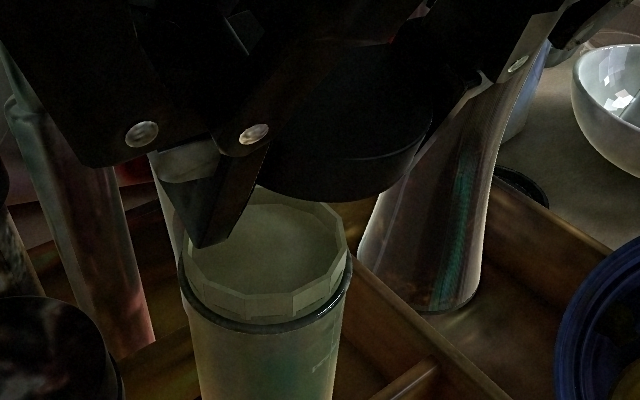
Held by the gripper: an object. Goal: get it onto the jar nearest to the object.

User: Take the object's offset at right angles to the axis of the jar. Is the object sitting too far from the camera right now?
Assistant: No

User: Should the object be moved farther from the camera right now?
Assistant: Yes

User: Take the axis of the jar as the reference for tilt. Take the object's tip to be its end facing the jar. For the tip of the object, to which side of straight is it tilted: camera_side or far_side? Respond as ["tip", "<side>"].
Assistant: ["tip", "far_side"]

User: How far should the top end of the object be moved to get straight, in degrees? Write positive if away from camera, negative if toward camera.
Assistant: +8°

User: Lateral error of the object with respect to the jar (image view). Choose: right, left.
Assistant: Right

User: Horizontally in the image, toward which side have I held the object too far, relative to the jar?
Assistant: The right.

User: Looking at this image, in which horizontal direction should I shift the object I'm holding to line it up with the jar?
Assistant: To the left.

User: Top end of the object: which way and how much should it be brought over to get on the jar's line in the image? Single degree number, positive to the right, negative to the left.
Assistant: -11°

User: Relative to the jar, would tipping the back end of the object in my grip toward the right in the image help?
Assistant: No

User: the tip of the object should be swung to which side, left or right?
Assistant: right
